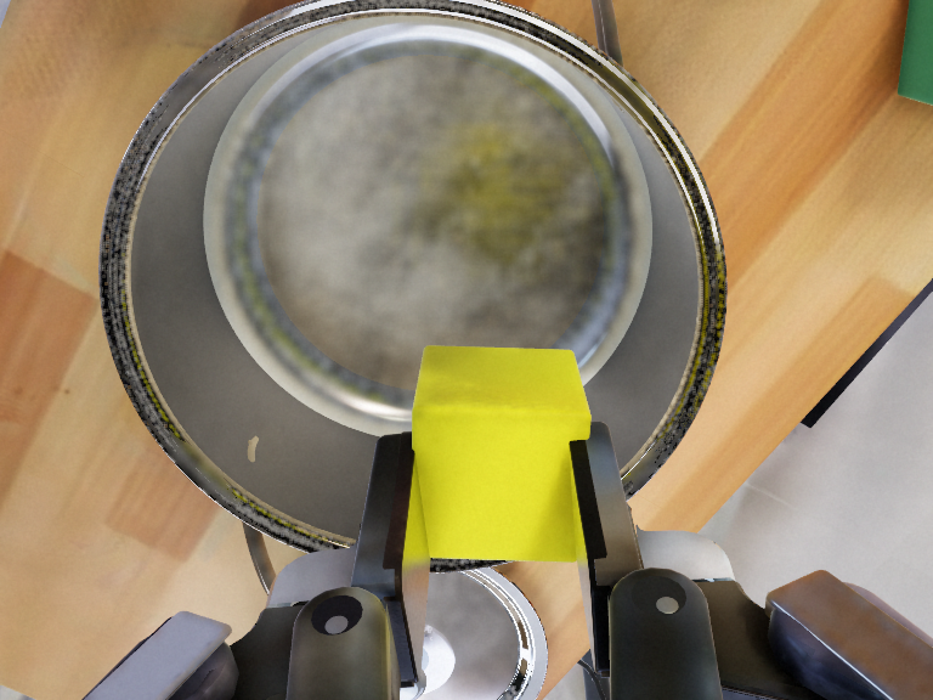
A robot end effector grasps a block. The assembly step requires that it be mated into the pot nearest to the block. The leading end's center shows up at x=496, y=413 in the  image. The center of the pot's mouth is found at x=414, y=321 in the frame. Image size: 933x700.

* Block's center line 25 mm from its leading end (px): x=498, y=477
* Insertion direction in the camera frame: [0.02, -0.42, 0.91]
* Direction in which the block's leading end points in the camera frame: [0.02, -0.37, 0.93]
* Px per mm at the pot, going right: 4.8
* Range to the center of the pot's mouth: 17.3 cm

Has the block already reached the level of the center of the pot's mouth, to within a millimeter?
No
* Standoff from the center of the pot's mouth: 1.4 cm
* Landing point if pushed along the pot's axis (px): x=495, y=382
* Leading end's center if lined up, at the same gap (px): x=408, y=349
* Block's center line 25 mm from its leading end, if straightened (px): x=498, y=483

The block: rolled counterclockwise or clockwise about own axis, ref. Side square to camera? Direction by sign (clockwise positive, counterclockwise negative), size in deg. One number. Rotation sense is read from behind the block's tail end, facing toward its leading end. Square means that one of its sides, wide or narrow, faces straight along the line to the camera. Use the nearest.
3.7

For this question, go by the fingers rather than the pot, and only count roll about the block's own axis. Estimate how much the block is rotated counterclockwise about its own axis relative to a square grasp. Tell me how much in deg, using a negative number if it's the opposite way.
-7.1

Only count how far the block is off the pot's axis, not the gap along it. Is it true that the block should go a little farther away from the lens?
No

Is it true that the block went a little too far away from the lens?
Yes

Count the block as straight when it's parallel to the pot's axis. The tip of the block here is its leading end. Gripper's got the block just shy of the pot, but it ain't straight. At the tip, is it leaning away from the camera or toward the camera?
Away
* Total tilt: 3.0°
